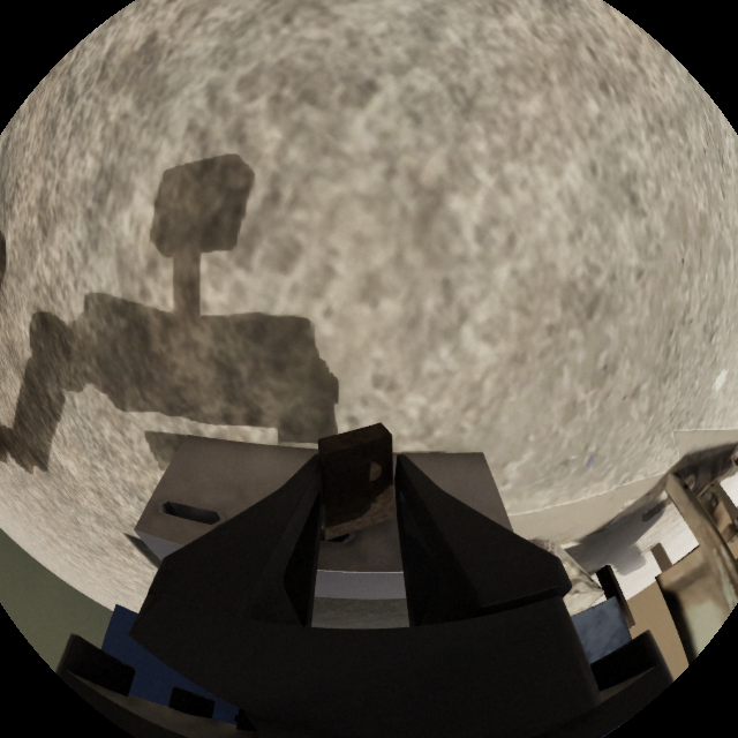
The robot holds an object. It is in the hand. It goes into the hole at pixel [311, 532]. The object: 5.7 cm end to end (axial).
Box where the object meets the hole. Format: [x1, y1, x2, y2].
[210, 350, 490, 630]
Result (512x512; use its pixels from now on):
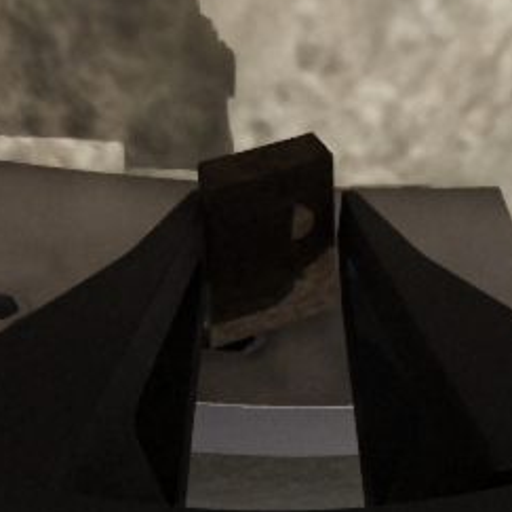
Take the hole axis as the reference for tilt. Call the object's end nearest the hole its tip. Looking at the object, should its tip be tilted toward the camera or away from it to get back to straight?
away
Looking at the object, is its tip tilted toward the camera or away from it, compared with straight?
toward
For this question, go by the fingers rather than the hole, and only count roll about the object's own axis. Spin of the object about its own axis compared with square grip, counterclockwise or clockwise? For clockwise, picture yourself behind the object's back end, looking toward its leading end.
counterclockwise
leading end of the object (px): (274, 326)
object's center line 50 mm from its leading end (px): (268, 183)
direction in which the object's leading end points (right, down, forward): [0.00, 0.90, 0.44]
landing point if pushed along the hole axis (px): (273, 335)
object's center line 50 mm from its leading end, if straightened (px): (286, 194)
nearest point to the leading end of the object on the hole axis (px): (183, 324)
